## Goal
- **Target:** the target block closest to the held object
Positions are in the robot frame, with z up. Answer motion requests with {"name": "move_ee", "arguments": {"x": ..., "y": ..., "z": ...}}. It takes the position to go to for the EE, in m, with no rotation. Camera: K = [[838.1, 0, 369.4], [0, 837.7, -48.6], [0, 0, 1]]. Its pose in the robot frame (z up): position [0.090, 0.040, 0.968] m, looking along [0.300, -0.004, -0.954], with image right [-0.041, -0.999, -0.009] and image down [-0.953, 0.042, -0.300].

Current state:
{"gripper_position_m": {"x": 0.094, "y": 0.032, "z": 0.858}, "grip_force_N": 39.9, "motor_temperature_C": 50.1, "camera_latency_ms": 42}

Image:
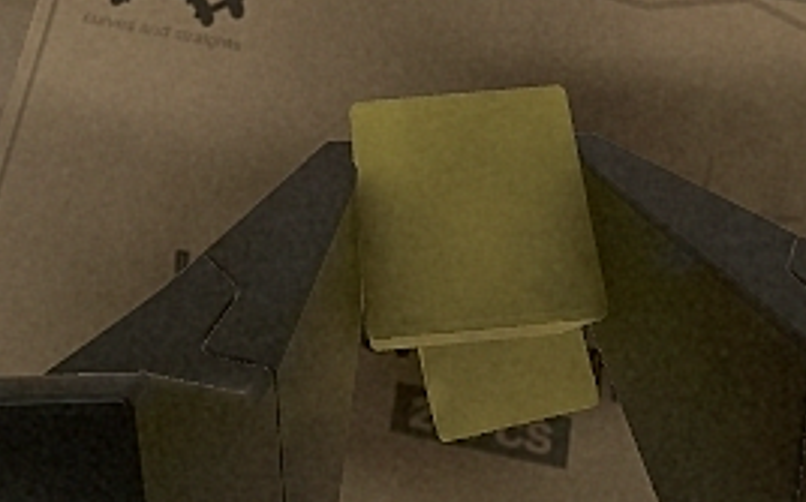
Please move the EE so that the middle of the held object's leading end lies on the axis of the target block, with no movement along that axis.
{"name": "move_ee", "arguments": {"x": 0.079, "y": 0.024, "z": 0.858}}
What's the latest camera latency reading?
42 ms
